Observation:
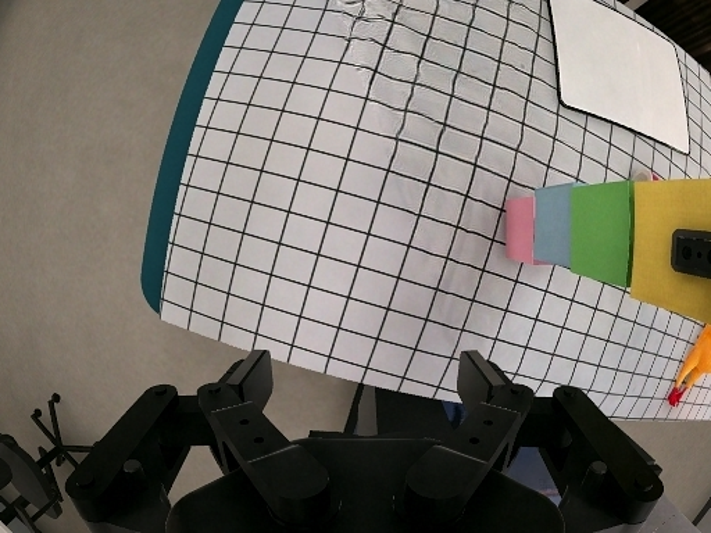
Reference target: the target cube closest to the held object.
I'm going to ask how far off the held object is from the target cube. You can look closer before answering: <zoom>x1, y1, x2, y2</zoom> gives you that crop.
<zoom>501, 120, 711, 330</zoom>
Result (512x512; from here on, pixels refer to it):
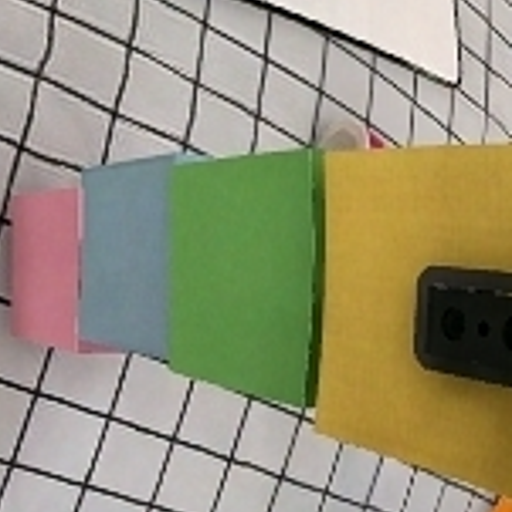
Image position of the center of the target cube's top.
(389, 282)
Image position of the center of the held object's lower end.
(394, 293)
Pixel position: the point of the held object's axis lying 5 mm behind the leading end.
(407, 295)
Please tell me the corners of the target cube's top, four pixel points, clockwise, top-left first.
(310, 145), (452, 171), (444, 399), (302, 411)
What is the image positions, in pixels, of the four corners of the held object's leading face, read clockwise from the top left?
(321, 151), (452, 174), (441, 410), (310, 433)
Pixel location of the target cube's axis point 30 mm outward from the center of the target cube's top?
(466, 290)
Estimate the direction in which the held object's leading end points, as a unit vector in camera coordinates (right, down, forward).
[-0.06, -0.15, 0.99]
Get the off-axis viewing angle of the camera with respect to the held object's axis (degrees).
56°
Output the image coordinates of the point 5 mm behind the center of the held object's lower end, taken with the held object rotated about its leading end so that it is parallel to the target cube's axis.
(407, 295)
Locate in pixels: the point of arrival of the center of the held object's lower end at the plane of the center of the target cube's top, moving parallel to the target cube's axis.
(375, 291)
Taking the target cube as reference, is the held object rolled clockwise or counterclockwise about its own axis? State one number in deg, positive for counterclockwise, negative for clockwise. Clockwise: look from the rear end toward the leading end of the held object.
1
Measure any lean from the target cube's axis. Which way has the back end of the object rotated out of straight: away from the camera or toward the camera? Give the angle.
Away from the camera, 5°
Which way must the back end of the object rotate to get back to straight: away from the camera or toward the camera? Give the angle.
Toward the camera, 5°
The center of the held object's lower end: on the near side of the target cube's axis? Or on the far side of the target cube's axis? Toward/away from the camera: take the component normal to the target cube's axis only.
Near side
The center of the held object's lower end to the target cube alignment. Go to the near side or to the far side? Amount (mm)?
Far side, 7 mm
